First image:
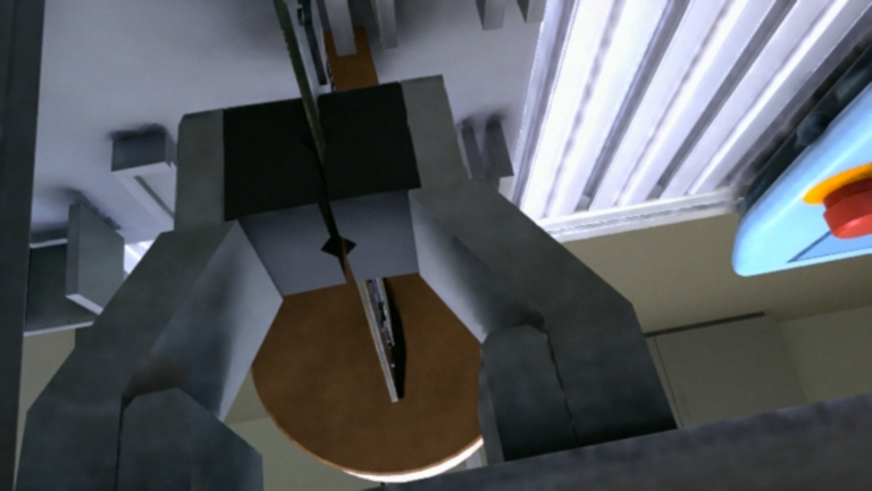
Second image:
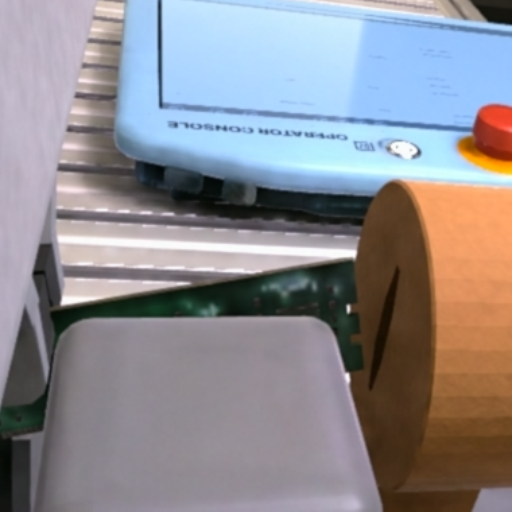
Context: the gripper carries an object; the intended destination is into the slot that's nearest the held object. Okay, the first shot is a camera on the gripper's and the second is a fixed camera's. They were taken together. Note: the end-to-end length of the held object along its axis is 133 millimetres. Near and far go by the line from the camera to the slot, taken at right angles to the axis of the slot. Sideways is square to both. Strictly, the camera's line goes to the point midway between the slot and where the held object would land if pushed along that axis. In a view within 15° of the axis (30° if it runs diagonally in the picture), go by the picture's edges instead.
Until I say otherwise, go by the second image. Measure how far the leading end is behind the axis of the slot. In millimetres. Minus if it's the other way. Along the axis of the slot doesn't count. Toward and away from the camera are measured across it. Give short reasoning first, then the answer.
The second image: leading end at (358, 314), slot at (383, 330)
The first image: leading end at (386, 338), slot at (387, 326)
Let g be the gap along the axis, d the offset away from the second image's camera, and s the offset downward in the second image
s ≈ -3.1 mm
In the second image it looks 5.1 mm out along the axis: 0.96 g + 0.27 d = 5.1
In the first image it looks -1.0 mm across the axis (right is positive): 0.87 d - 0.49 s = -1.0
Solving: g = 6.1 mm, d = -2.9 mm
Final answer: -2.9
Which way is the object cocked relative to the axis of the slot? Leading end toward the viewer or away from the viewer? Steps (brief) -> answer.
If it were straight, the object would be seen about 76° from end-on
It's seen about 85° from end-on
Its tail end leans 85 - 76 = 9° away from the viewer, so its leading end points toward the viewer
Final answer: Toward
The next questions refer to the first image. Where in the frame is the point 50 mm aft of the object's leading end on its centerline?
(343, 181)
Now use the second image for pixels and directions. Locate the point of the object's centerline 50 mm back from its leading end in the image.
(107, 361)
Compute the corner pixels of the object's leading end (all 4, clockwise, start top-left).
(352, 255), (353, 259), (364, 369), (363, 365)
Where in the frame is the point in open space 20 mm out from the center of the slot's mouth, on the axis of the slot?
(288, 328)
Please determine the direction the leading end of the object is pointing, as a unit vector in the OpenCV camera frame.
[0.97, -0.16, 0.16]
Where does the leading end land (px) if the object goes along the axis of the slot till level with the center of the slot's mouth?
(387, 315)
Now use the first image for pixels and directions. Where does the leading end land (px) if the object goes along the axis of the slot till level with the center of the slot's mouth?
(388, 345)
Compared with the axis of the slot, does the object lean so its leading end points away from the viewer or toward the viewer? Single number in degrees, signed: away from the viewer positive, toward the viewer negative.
-14
